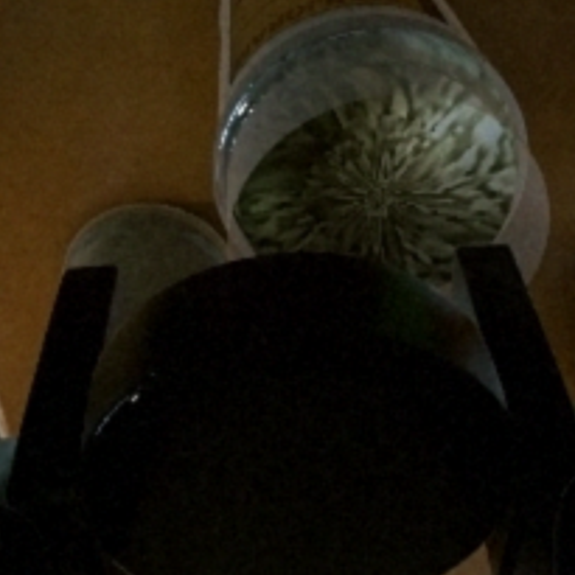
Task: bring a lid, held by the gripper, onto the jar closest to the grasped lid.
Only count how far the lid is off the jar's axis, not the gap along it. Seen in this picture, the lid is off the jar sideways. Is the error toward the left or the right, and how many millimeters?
Toward the left, 14 mm
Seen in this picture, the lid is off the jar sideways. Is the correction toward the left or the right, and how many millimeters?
Toward the right, 14 mm
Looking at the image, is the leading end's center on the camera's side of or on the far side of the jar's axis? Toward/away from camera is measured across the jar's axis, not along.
far side
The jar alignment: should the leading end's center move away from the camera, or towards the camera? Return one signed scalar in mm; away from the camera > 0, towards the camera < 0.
-7
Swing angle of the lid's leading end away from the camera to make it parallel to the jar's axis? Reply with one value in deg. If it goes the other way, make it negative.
-1
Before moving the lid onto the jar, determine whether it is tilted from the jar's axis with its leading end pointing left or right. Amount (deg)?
0°
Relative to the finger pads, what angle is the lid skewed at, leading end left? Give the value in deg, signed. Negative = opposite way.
2
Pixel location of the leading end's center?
(294, 419)
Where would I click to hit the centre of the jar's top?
(379, 196)
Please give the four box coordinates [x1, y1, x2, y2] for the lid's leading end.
[89, 250, 494, 538]
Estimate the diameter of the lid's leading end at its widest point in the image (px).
406 px
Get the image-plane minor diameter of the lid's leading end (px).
286 px
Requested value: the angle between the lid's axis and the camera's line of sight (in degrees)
46°
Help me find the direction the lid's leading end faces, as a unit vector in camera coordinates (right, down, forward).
[-0.07, -0.59, 0.80]
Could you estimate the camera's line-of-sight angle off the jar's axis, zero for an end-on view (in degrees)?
33°
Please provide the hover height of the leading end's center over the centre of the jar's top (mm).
30 mm
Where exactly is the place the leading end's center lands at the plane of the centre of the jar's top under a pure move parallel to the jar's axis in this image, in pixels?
(279, 256)
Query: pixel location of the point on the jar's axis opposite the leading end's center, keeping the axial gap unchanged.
(421, 351)
